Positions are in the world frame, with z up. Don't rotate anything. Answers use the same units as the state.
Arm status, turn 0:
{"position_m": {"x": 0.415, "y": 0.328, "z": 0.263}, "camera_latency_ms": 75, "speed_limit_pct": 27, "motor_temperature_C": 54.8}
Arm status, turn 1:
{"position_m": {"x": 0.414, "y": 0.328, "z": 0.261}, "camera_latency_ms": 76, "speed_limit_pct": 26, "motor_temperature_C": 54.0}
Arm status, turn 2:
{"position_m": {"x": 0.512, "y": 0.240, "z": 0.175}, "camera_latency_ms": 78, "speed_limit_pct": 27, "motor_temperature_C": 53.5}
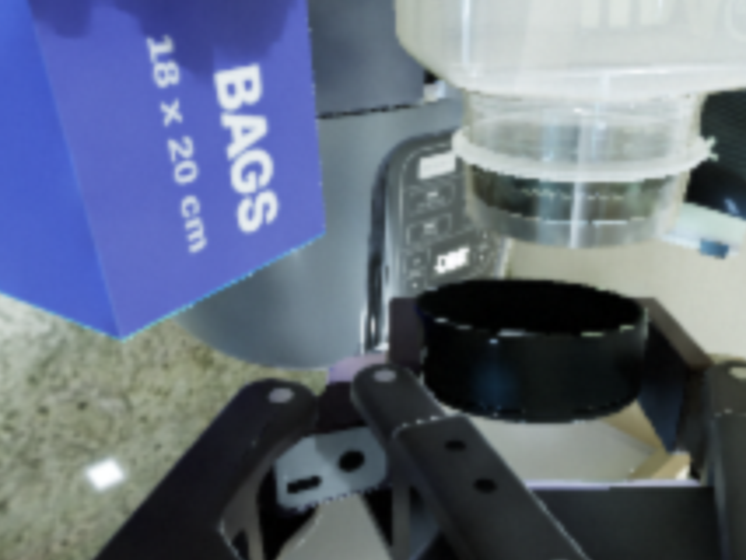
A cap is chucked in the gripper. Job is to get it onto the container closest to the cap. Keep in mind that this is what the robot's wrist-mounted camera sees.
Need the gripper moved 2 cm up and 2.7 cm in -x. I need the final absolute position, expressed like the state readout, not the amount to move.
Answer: {"x": 0.485, "y": 0.240, "z": 0.195}
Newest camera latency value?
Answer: 78 ms
